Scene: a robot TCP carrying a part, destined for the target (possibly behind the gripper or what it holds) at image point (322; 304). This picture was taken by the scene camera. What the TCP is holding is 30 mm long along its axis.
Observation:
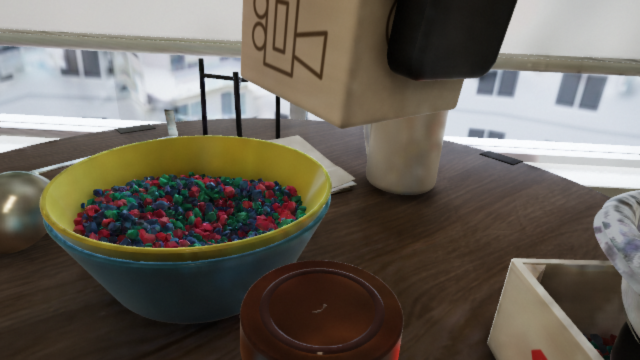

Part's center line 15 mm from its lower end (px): (360, 7)
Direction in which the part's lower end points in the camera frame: [-0.12, 0.88, 0.46]
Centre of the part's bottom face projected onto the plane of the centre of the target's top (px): (327, 340)
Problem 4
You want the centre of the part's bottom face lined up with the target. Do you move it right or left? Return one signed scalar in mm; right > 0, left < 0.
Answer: -1.9
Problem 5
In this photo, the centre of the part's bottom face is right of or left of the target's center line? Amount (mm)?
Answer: Right, 1.9 mm
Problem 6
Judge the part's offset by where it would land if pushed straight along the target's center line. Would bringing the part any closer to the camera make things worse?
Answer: Yes
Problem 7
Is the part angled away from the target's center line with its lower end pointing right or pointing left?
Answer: Left
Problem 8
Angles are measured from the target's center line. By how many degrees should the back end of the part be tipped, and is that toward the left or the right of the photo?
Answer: 4°, toward the left.
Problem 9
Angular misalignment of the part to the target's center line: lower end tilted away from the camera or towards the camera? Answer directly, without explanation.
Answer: Away
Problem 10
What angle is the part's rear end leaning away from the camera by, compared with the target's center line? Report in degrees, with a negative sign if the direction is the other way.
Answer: -4
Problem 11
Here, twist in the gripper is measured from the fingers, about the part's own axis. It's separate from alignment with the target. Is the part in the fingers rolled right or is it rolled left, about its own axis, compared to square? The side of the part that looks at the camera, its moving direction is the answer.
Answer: Right
